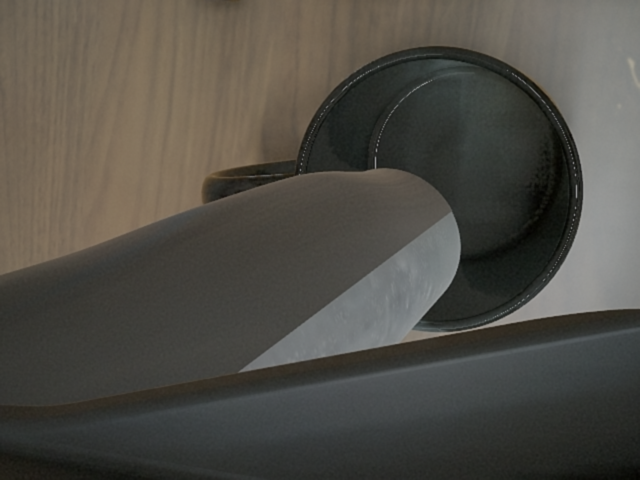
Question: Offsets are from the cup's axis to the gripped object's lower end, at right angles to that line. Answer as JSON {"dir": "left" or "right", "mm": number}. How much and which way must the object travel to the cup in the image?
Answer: {"dir": "right", "mm": 10.4}
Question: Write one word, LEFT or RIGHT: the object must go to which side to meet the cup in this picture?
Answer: RIGHT
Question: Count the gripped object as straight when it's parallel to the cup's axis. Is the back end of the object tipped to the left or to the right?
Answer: left
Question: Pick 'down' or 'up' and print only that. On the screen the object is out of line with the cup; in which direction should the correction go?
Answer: up
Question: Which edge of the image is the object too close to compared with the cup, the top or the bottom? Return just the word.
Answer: bottom
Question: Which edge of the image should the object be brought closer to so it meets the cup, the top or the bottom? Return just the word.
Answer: top
